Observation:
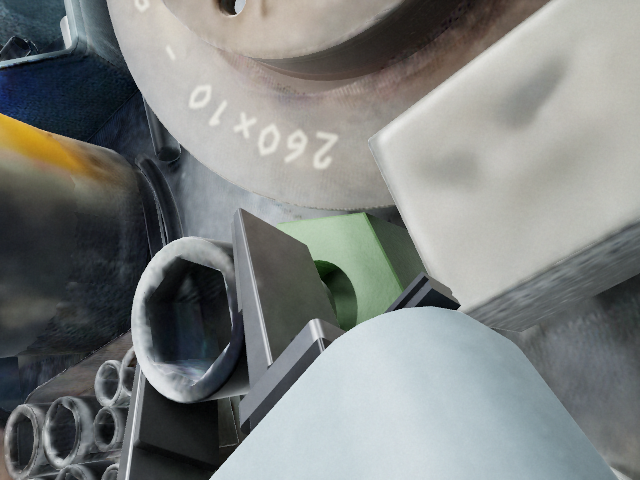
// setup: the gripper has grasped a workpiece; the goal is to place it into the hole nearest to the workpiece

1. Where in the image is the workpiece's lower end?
[298, 317]
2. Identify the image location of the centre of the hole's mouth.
[313, 311]
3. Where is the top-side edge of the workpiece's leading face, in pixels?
[302, 271]
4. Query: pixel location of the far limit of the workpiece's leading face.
[263, 313]
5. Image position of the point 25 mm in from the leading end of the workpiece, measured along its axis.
[260, 318]
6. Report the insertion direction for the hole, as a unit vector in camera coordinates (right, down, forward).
[0.59, 0.18, 0.79]
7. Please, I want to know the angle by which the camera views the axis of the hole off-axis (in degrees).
37
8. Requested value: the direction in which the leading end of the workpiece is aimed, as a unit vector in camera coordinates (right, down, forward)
[0.55, 0.11, 0.83]
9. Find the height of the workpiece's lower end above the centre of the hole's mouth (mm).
2.3
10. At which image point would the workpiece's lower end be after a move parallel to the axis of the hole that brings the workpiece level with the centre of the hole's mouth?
[302, 318]
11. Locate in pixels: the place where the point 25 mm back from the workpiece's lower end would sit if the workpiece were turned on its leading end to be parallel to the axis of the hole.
[258, 313]
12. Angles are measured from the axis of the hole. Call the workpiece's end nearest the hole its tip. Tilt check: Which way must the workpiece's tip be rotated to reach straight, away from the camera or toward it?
The tip must be rotated 3° toward the camera.
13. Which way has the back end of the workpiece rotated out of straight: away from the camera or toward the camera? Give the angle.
Toward the camera, 3°
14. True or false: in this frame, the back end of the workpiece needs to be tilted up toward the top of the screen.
True
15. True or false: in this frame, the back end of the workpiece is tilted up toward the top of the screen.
False
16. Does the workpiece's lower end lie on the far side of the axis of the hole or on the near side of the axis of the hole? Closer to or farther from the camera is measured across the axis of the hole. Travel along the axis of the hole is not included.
Far side
